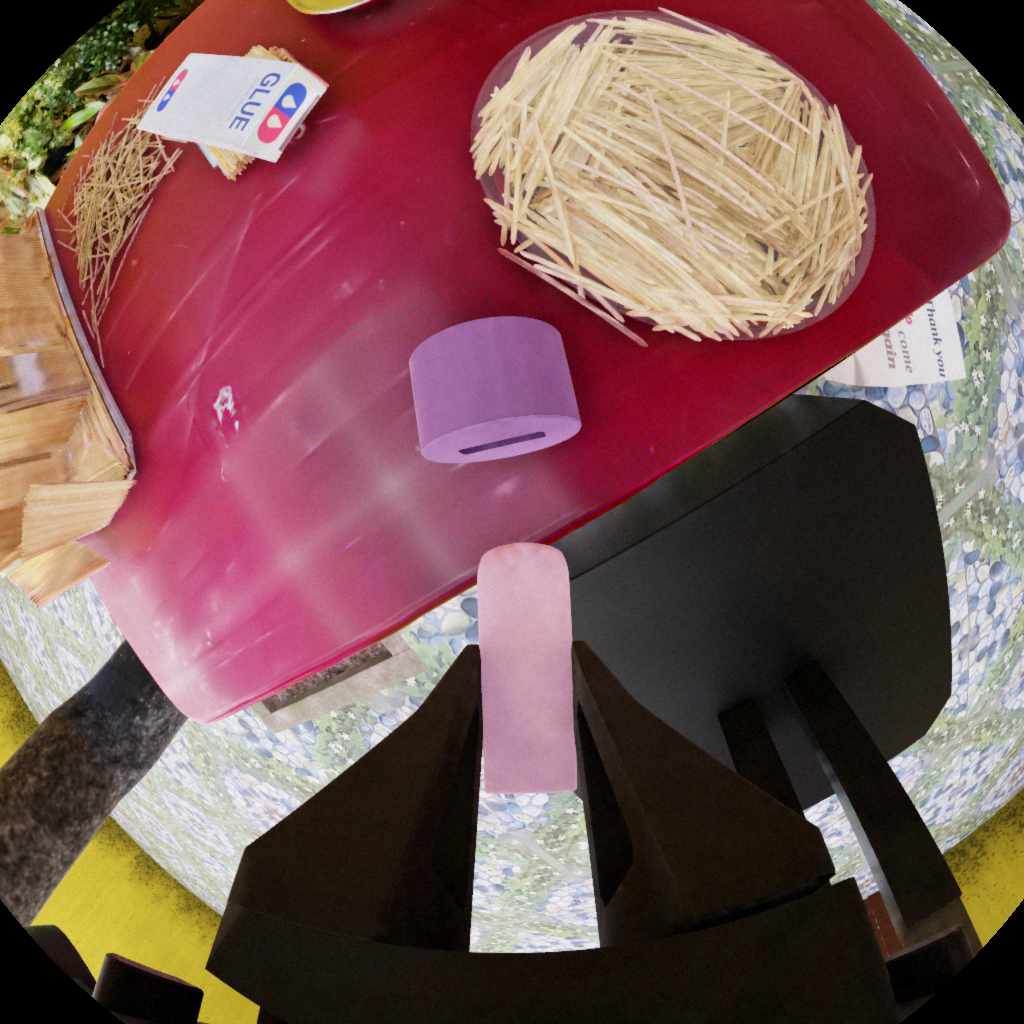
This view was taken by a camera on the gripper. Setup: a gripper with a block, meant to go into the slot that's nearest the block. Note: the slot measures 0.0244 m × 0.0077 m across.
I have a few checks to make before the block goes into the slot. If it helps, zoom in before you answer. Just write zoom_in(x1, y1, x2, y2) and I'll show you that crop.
zoom_in(280, 310, 770, 800)
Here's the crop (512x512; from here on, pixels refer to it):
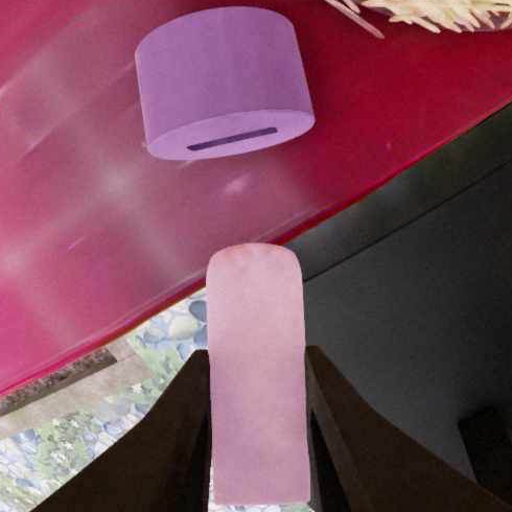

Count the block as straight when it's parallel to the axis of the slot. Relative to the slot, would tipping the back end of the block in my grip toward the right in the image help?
Yes

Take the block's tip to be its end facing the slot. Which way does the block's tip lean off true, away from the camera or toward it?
Away

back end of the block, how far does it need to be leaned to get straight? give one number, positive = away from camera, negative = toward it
+12°

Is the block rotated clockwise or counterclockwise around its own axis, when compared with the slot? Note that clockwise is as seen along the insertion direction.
Clockwise

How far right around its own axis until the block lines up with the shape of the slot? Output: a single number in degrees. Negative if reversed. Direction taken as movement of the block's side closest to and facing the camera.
-11

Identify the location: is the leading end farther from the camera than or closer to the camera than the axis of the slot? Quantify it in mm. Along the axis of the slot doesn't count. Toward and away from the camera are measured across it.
2.7 mm closer

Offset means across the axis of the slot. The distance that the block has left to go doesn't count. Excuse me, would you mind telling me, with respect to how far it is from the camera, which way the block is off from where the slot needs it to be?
Too near the camera

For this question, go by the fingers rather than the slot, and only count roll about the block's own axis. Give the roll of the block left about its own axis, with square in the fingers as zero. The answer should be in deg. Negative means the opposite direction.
+1
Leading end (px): (252, 244)
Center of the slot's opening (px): (232, 139)
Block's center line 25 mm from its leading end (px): (256, 343)
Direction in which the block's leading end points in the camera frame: [-0.04, -0.96, 0.27]
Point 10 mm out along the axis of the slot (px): (238, 175)
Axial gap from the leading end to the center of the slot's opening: 28.3 mm
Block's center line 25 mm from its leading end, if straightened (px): (269, 339)
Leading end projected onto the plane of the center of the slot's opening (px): (232, 136)
